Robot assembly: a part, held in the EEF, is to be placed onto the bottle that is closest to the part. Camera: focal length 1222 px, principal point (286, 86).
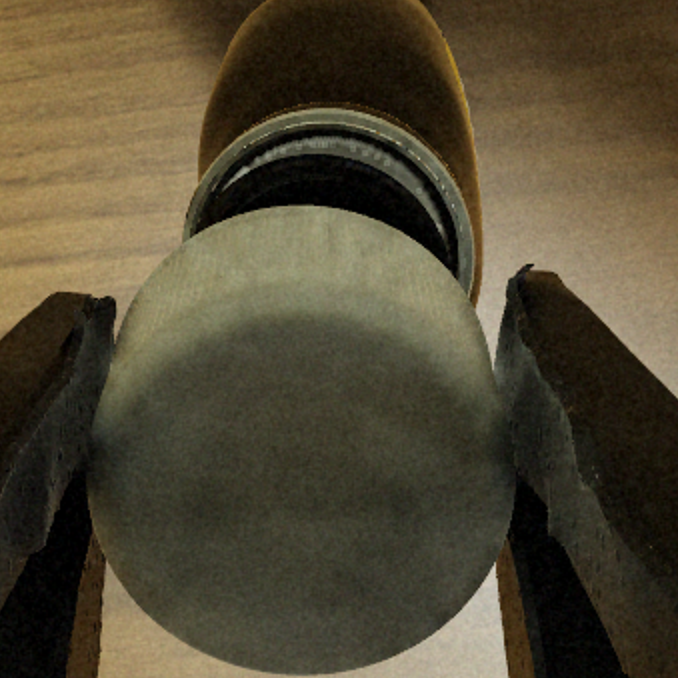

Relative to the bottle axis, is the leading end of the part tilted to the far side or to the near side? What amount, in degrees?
5 deg to the near side

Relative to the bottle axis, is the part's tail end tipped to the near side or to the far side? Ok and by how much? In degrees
5 deg to the far side

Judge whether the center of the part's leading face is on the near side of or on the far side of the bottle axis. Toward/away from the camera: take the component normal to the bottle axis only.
far side

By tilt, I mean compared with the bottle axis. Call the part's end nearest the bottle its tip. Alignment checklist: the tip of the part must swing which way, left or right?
right

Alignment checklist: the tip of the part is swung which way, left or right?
left
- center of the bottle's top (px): (316, 289)
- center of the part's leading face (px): (301, 385)
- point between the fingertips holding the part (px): (300, 341)
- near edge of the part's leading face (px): (352, 210)
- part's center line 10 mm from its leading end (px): (300, 449)
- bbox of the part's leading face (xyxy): [113, 205, 490, 555]
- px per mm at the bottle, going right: 11.2
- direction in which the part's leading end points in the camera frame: [0.01, -0.21, 0.98]
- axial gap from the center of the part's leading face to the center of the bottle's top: 14.6 mm
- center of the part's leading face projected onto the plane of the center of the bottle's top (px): (316, 329)
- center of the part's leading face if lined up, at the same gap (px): (301, 339)
